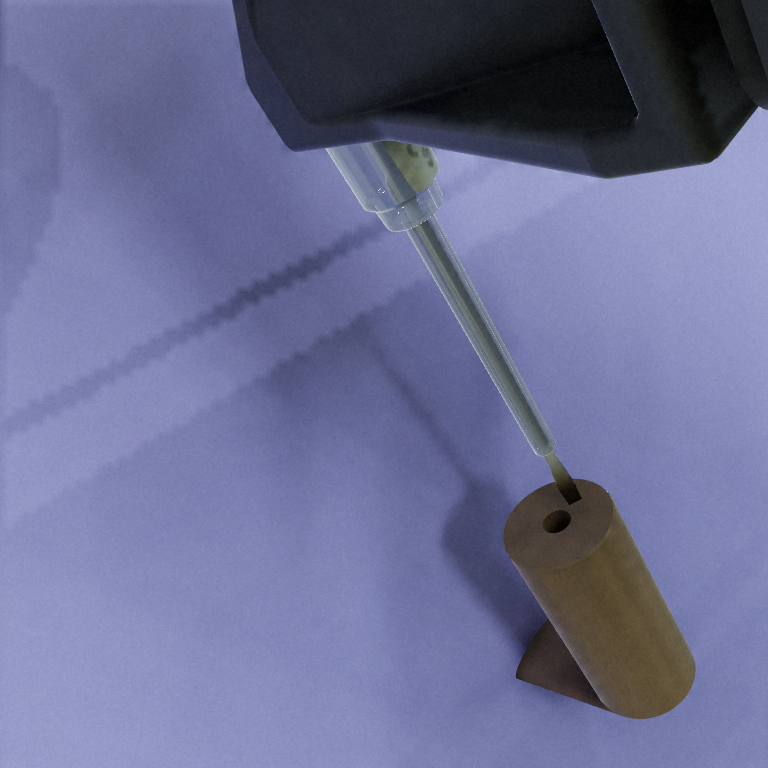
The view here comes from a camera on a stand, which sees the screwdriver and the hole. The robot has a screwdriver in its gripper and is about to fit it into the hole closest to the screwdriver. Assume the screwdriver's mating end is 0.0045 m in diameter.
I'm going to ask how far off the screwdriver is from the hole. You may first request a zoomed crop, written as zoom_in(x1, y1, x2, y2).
zoom_in(480, 370, 670, 560)
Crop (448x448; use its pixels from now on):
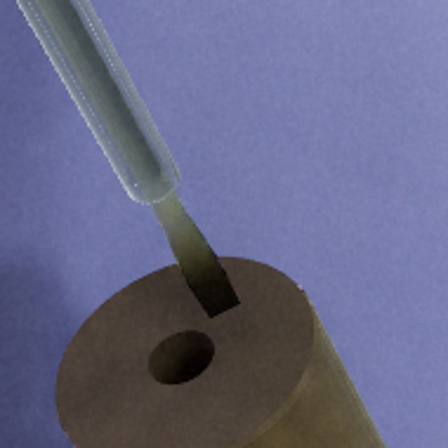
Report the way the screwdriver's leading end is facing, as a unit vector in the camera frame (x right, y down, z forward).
[0.48, 0.74, 0.48]
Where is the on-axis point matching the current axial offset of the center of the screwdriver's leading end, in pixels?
[172, 342]
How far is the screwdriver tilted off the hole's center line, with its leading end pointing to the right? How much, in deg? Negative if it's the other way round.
0
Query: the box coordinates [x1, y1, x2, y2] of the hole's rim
[148, 330, 214, 384]
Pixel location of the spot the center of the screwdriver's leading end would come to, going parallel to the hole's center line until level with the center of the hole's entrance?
[232, 324]
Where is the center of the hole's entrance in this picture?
[181, 357]
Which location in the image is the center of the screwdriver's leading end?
[224, 309]
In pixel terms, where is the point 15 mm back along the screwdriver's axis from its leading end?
[152, 180]
